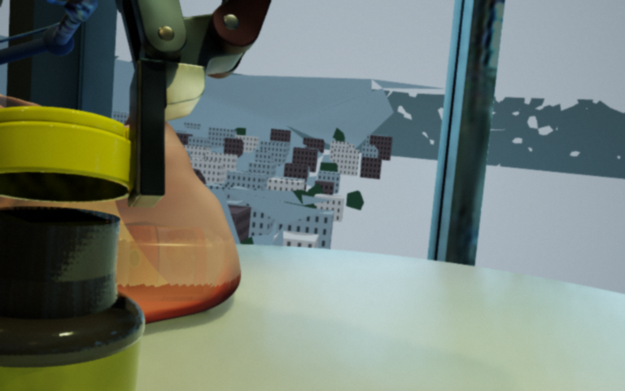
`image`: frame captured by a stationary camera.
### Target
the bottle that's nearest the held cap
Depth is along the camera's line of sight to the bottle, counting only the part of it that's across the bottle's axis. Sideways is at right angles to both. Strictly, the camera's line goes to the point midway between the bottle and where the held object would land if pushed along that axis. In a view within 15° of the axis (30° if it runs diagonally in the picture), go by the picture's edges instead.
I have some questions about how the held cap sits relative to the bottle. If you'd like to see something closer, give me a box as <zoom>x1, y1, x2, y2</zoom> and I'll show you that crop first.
<zoom>0, 80, 200, 280</zoom>
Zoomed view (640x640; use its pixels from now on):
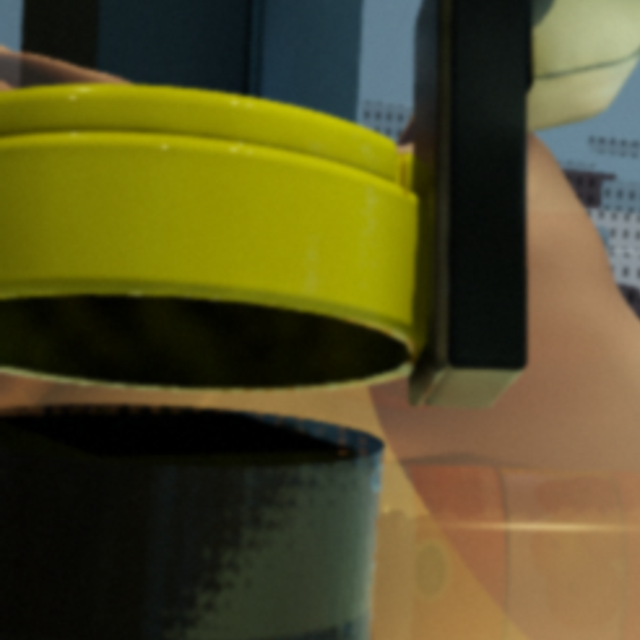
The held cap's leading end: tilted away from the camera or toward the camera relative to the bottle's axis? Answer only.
toward
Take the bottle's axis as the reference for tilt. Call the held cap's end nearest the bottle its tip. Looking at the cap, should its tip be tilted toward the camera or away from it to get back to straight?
away
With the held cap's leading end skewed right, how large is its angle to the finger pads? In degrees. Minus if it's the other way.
-0.9
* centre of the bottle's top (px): [174, 430]
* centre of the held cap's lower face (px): [179, 347]
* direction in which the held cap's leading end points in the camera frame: [0.03, 0.98, -0.20]
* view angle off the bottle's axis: 81.4°
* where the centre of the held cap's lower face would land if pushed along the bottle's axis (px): [174, 429]
